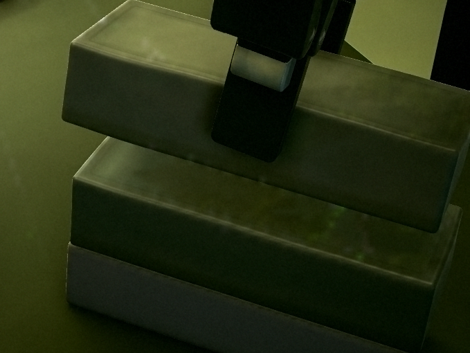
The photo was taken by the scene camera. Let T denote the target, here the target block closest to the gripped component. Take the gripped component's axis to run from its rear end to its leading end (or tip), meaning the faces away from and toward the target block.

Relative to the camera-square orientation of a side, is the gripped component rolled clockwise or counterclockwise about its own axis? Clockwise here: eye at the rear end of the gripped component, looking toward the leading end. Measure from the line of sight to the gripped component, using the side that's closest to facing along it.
Clockwise

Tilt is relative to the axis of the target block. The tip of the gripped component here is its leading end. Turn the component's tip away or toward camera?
away

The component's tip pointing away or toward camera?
toward

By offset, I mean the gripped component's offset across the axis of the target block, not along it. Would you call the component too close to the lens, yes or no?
Yes

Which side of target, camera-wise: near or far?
Near.

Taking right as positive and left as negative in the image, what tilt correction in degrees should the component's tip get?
2°

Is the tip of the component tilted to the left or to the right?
The tip is tilted to the left.
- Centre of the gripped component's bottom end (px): [264, 148]
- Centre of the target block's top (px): [270, 191]
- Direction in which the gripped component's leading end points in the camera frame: [-0.15, 0.88, 0.46]
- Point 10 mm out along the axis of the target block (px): [274, 167]
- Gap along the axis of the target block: 18 mm
